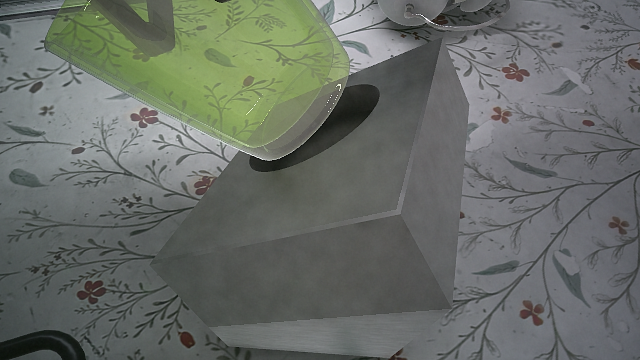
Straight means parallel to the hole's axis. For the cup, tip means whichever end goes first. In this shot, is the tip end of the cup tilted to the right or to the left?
It's tilted to the right.
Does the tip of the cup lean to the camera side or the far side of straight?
It leans to the far side, by 7.9°.
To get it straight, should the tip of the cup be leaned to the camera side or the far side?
Lean it 7.9° to the camera side.
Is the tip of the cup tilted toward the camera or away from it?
away
